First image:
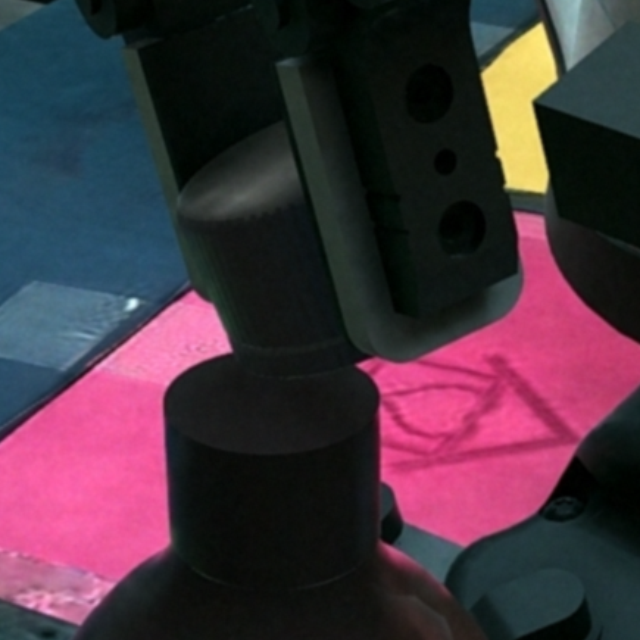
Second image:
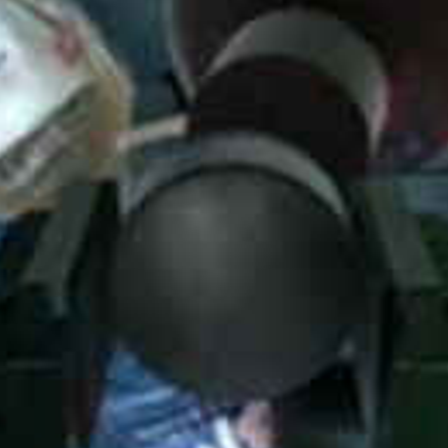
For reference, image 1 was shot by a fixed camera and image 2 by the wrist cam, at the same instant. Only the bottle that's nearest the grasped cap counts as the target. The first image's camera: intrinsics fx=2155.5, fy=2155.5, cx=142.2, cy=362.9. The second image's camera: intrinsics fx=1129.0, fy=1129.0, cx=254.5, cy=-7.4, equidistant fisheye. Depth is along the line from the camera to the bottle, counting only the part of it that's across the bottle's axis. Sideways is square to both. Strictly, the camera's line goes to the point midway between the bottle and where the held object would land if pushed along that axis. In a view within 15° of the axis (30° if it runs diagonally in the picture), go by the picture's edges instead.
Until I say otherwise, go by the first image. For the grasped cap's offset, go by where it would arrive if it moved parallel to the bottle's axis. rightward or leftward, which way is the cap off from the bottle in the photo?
rightward
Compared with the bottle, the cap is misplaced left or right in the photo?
Right
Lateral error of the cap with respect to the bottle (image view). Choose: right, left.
Right
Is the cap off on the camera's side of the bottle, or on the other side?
the other side
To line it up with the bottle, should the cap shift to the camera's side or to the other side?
the camera's side
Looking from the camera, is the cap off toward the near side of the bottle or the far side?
Far side
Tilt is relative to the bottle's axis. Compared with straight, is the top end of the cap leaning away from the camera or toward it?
Away
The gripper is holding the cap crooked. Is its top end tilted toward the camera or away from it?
away
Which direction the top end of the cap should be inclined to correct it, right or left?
It should be inclined to the right.
